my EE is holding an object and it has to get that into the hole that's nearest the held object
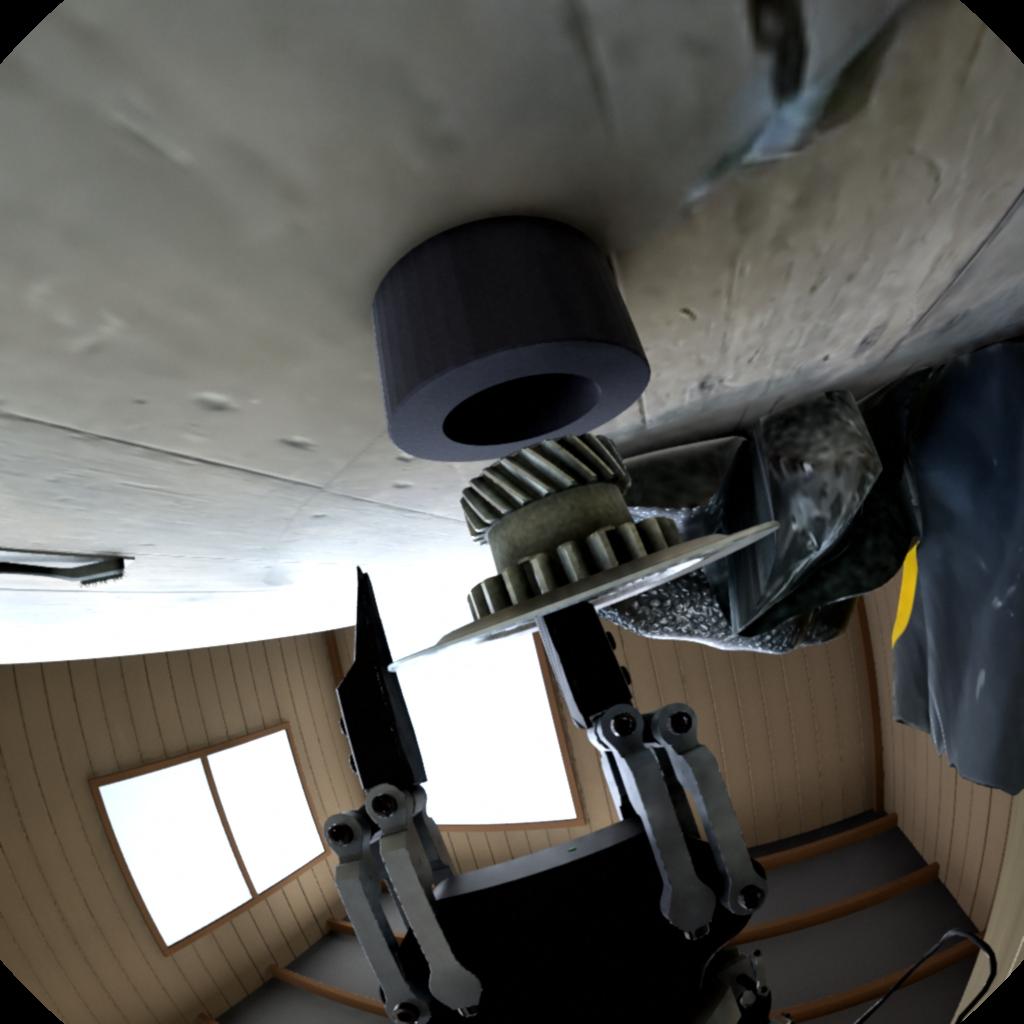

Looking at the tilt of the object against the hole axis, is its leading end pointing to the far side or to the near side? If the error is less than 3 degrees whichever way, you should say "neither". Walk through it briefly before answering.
If it were straight, the object would be seen about 75° from end-on
It's seen about 71° from end-on
Its back end leans 75 - 71 = 4° to the near side, so its leading end points to the far side
Answer: Far side
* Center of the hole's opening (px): [522, 414]
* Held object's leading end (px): [536, 471]
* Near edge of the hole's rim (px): [513, 379]
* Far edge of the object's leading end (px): [543, 493]
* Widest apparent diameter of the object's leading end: 160 px
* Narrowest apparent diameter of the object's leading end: 55 px
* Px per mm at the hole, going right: 3.3
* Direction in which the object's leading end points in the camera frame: [-0.32, -0.91, 0.27]
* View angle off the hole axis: 68 degrees
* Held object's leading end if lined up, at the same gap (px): [537, 470]
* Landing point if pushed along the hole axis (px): [522, 414]
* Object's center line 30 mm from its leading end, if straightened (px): [562, 572]
